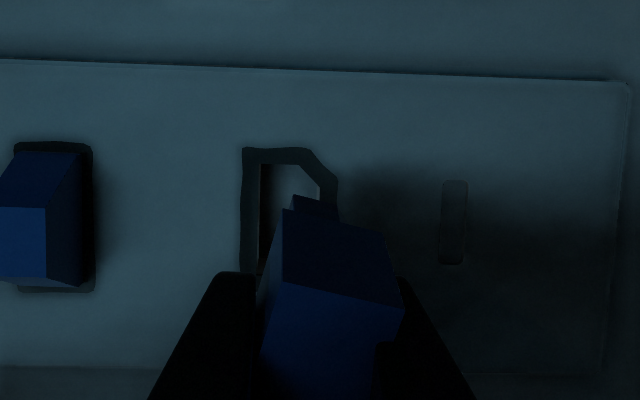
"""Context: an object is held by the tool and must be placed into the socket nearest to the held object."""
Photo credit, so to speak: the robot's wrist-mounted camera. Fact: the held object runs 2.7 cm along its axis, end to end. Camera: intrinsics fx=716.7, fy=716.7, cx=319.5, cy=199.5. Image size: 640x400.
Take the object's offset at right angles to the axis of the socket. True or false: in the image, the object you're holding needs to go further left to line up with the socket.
True

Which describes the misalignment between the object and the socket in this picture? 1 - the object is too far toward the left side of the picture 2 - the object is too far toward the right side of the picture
2

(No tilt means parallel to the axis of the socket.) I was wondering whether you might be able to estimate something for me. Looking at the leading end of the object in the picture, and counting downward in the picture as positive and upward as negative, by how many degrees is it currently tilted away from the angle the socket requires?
-13.3°

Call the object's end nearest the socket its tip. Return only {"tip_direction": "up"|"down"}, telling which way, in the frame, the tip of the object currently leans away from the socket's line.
{"tip_direction": "up"}
